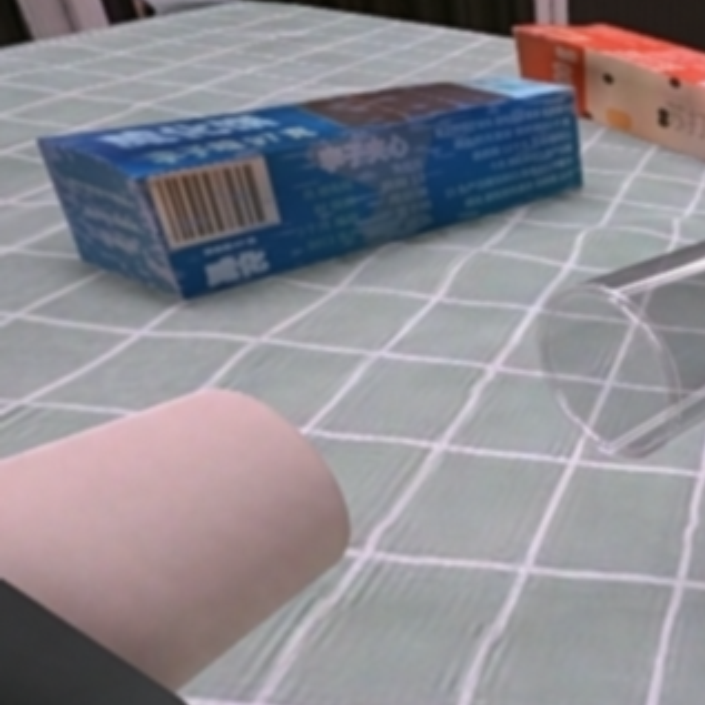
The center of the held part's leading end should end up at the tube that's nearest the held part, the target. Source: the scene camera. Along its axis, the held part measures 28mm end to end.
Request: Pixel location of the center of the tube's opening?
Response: [601, 376]
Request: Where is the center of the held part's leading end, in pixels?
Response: [271, 479]
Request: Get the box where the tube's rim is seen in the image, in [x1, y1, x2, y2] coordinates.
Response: [542, 296, 663, 451]
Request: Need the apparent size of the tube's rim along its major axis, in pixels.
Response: 167
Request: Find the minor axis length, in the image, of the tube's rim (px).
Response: 103
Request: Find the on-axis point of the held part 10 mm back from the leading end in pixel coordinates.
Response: [126, 559]
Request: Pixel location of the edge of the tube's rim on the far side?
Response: [556, 395]
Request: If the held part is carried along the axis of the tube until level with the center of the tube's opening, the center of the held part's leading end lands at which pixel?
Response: [589, 345]
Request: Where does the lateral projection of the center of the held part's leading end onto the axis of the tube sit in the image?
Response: [292, 520]
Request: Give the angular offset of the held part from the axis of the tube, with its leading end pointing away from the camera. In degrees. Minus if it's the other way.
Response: 8.9
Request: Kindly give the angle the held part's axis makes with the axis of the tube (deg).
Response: 11.1
